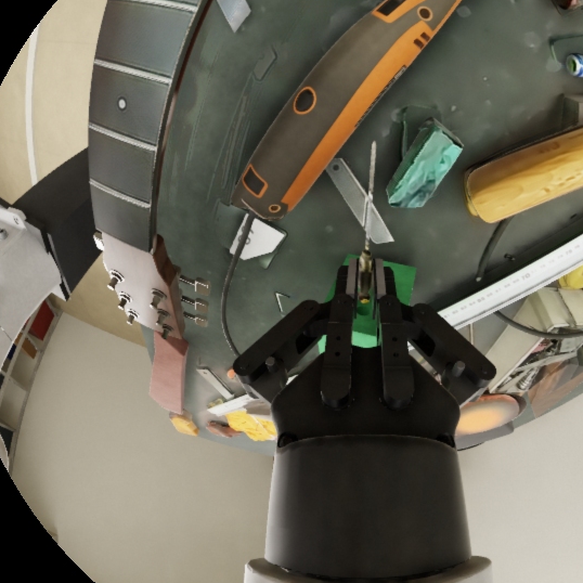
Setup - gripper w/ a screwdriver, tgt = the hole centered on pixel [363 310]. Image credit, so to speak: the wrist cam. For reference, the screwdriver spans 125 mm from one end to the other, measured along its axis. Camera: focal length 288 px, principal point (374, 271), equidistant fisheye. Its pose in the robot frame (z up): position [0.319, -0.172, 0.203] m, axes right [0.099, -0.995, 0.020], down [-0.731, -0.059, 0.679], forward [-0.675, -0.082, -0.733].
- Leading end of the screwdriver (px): (363, 300)
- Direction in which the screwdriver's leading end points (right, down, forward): [-0.06, 0.67, 0.74]
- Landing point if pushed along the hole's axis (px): (363, 301)
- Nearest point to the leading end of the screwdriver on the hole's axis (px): (363, 310)

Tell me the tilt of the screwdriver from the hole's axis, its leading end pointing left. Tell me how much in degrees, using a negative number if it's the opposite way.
0.2

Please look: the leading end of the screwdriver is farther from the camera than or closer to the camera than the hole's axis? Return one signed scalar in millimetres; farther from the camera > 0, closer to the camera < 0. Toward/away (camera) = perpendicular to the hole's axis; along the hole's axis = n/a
9.6

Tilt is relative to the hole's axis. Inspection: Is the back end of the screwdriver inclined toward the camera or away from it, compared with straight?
The back end is inclined 4.8° toward the camera.

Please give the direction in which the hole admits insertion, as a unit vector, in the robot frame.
[-1.00, -0.04, 0.00]

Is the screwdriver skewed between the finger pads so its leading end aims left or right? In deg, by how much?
0.2° right

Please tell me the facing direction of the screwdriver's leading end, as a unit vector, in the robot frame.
[-1.00, -0.04, -0.08]

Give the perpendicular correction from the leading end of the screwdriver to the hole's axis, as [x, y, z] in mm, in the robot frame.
[0.0, 0.4, 9.6]
